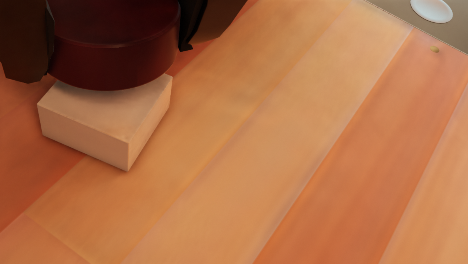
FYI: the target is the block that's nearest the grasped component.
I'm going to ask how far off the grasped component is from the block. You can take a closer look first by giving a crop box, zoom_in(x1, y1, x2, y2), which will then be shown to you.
zoom_in(0, 0, 210, 210)
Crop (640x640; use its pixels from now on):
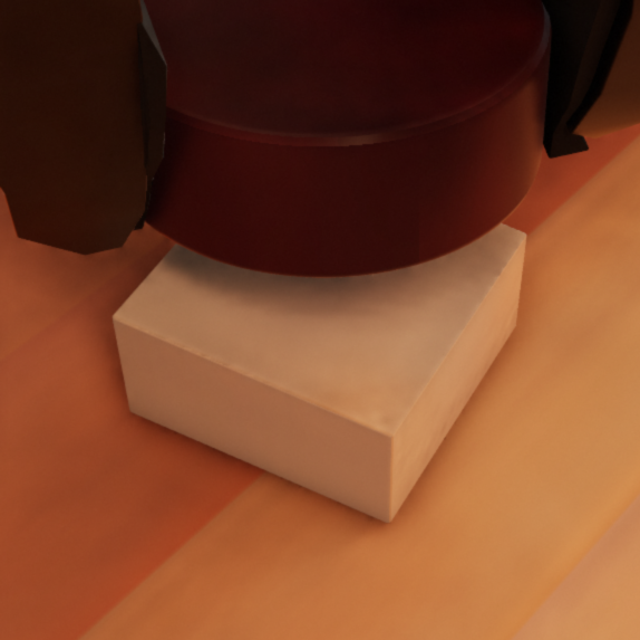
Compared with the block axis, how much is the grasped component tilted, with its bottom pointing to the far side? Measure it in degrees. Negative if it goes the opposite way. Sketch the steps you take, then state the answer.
If it were straight, the grasped component would be seen about 46° from end-on
It's seen about 54° from end-on
Its top leans 54 - 46 = 8° to the far side, so its bottom points to the near side
Answer: -8
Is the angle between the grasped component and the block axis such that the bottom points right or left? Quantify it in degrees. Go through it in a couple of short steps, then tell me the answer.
Bottom at [331, 147]
10 mm back along its center line: [325, 58]
If it were straight, that would be at [329, 67]
The difference has a component of 4.2 px left
At about 11.26 px/mm, that's 4.2 / 11.26 = 0.4 mm
Its top leans asin(0.4 / 10) = 2° that way, so its bottom points right
Answer: 2° right
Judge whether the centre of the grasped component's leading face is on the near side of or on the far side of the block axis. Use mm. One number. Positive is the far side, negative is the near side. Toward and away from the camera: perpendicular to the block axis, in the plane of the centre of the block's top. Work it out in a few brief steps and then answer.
Bottom at [331, 147], block at [329, 272]
Gap along the axis ≈ 9.7 mm
Pushed straight on, it lands at [332, 217]
Its miss has a component of 55.3 px to the far side
Scale that way ≈ 7.46 px/mm
Offset = 55.3 / 7.46 = 7.4 mm
Answer: 7.4
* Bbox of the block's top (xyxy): [107, 126, 530, 439]
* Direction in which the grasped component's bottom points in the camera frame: [-0.11, 0.71, 0.70]
